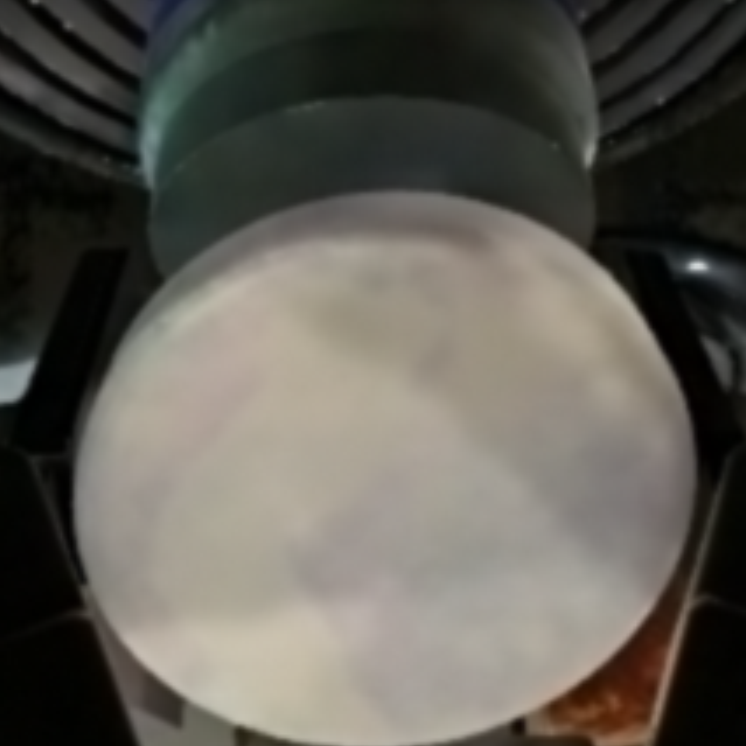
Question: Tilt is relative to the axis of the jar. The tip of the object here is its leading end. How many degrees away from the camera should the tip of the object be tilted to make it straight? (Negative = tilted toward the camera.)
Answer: -33°
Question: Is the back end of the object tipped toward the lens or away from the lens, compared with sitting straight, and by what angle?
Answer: Toward the lens, 33°
